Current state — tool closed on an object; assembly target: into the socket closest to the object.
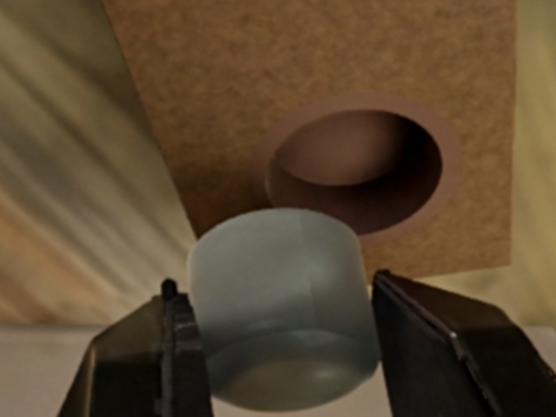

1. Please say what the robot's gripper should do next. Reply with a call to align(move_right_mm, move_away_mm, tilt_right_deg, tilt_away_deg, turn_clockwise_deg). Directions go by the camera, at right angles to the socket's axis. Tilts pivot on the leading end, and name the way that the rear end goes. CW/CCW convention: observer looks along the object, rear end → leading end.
align(11.2, 0.3, -3, -8, 0)
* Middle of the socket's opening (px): (352, 177)
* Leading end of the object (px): (272, 257)
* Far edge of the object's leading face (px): (279, 300)
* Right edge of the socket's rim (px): (442, 168)
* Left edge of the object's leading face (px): (188, 269)
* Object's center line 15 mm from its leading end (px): (285, 364)
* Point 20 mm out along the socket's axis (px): (368, 293)
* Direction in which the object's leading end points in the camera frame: [-0.04, -0.84, 0.55]
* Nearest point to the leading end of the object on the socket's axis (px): (362, 250)
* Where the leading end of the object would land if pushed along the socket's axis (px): (269, 185)
